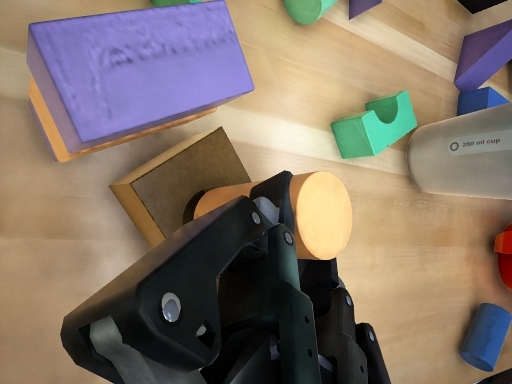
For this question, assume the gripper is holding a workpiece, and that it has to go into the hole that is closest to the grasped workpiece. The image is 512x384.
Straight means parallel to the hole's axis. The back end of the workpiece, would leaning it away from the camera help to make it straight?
No

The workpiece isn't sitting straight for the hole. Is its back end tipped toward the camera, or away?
Away

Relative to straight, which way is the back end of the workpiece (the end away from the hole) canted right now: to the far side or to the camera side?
Far side

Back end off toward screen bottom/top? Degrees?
Toward screen top, 5°
